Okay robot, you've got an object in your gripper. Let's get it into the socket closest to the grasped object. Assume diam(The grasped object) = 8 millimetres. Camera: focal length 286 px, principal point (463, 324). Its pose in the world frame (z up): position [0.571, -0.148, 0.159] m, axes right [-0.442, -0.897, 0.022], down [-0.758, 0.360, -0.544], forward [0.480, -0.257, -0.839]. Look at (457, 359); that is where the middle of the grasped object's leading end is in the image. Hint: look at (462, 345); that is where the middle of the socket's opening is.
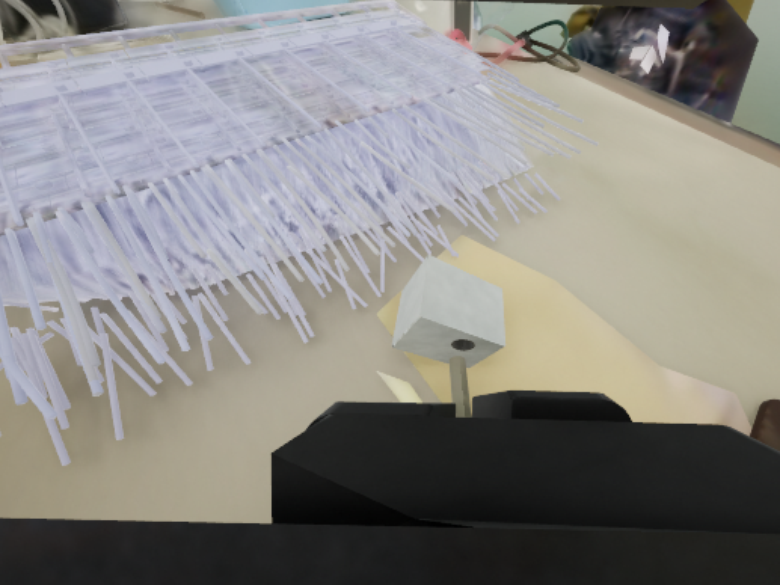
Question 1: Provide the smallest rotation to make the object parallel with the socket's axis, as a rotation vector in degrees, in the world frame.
[0, 0, -7]

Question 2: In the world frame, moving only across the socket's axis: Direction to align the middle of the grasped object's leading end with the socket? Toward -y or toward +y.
-y

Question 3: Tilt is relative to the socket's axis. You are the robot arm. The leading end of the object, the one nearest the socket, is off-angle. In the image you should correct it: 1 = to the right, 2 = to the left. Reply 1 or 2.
1

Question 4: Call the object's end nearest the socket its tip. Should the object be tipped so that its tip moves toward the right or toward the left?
Its tip should move toward the right.

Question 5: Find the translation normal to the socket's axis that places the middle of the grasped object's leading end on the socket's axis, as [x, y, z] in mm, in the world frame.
[-1.2, -2.3, -2.9]

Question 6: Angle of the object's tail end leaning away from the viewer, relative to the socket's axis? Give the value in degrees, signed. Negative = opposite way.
0.3

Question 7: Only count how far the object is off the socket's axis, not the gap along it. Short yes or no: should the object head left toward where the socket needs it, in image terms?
No

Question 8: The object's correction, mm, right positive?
2.6 mm
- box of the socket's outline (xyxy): [452, 340, 473, 350]
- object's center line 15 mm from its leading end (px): (459, 389)
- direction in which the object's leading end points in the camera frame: [-0.09, -0.84, 0.54]
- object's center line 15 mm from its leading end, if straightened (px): (455, 389)
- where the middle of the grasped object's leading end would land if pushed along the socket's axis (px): (457, 342)
